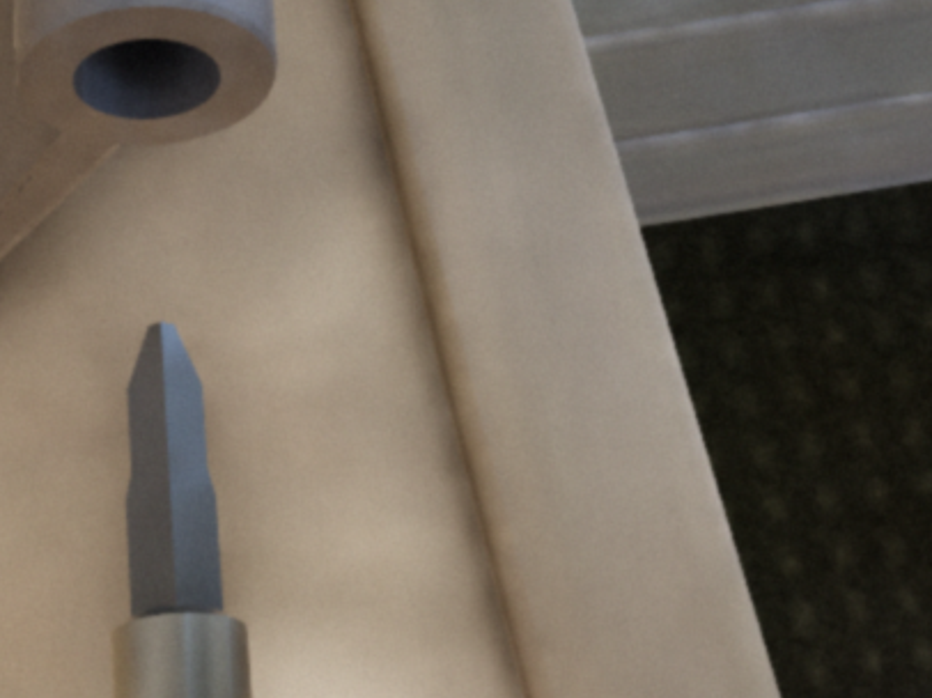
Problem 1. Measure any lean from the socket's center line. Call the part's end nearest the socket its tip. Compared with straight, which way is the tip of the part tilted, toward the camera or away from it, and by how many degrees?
Away from the camera, 2°
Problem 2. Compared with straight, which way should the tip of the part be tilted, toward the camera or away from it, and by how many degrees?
Toward the camera, 2°
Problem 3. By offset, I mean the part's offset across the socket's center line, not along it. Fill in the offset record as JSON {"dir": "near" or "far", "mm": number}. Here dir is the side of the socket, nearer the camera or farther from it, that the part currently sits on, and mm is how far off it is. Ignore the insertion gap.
{"dir": "far", "mm": 7.8}
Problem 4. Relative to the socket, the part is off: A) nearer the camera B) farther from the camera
B
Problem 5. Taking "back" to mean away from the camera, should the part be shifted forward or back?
forward
